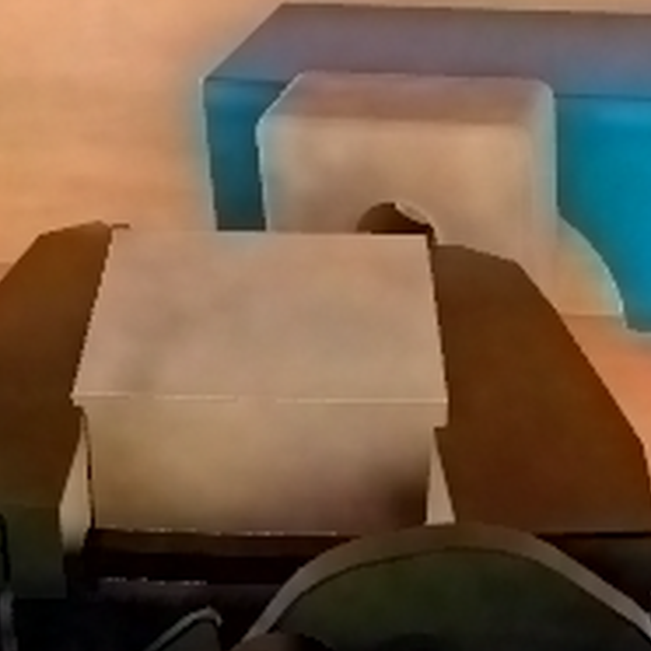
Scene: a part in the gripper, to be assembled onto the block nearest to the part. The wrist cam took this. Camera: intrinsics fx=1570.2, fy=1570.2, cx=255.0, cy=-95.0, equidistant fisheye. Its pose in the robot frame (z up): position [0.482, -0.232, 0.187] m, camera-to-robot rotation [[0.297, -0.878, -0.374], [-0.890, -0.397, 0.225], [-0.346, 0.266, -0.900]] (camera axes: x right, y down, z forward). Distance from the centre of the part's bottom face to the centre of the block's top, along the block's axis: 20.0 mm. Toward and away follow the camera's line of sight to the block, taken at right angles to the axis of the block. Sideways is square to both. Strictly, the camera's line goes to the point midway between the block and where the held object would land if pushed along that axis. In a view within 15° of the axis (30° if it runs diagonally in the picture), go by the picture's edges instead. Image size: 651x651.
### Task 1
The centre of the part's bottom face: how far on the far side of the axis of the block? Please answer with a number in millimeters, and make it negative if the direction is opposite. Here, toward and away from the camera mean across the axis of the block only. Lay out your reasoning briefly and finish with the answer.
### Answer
Leading end at [268, 359], block at [395, 247]
Gap along the axis ≈ 20.0 mm
Pushed straight on, it lands at [330, 265]
Its miss has a component of 49.7 px to the far side
Scale that way ≈ 7.76 px/mm
Offset = 49.7 / 7.76 = 6.4 mm
Final answer: 6.4
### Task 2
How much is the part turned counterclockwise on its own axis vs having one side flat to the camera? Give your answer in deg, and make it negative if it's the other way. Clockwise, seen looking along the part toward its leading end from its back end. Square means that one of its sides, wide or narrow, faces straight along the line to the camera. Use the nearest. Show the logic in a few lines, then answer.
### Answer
Across its leading end, its midline runs from [119, 354] to [418, 361]
Square to the camera, that would run from [119, 350] to [418, 365]
So it's rolled about 2° counterclockwise
Final answer: 2
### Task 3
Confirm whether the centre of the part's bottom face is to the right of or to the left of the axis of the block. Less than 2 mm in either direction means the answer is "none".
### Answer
left
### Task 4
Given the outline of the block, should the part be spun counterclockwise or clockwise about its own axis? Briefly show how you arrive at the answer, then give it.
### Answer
Across its leading end, its midline runs from [119, 354] to [418, 361]
Matched to the block, that would run from [120, 367] to [418, 348]
So it's rolled about 6° clockwise
Final answer: counterclockwise
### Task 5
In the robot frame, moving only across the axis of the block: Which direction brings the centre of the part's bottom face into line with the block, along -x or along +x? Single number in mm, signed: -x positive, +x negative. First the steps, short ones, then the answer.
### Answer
Move right ≈ 4.9 mm, along [-0.13, -0.99, 0.00]
Move to the far side ≈ -6.4 mm, along [-0.99, 0.13, 0.00]
x: 4.9 × -0.13 + -6.4 × -0.99 = 5.7 mm
Final answer: -5.7
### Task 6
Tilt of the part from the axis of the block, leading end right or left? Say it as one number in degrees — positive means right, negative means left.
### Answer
-16
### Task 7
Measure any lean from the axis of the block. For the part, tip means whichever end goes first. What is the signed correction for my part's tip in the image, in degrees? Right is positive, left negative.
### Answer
16°
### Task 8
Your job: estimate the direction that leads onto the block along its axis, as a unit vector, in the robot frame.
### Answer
[0.00, 0.00, -1.00]
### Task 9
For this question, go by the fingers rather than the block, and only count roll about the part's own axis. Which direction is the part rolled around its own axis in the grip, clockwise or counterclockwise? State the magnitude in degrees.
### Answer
0 deg
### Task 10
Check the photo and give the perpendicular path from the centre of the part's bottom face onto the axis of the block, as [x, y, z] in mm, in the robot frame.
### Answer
[5.7, -5.7, 0.0]
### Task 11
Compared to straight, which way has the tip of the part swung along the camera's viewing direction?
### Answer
Away from the camera
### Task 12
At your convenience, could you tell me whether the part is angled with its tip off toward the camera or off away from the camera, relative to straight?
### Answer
Away
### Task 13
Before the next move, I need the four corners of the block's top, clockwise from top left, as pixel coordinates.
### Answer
[250, 115], [531, 127], [537, 374], [275, 351]
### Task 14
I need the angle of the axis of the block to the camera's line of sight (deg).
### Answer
32
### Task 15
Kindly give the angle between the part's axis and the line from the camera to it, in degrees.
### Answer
32
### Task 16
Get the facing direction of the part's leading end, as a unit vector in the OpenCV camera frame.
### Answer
[0.04, -0.27, 0.96]
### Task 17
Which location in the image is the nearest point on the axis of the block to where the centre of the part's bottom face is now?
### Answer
[339, 341]
